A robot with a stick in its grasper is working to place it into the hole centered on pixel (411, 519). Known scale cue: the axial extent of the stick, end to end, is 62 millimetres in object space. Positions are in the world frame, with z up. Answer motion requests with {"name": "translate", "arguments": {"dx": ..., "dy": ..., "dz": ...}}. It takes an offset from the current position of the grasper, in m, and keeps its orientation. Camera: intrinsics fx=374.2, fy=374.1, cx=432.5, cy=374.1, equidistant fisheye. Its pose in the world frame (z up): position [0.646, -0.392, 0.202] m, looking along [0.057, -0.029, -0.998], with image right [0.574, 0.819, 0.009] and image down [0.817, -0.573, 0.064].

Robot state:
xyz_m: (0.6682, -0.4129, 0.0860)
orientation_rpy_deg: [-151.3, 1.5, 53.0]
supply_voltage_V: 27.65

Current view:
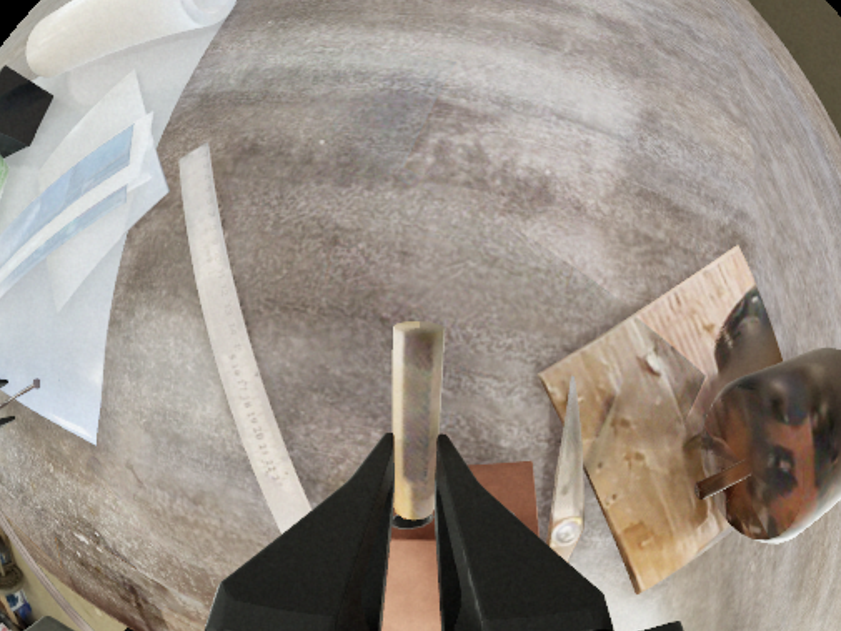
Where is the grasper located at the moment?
(0.6682, -0.4129, 0.0860)
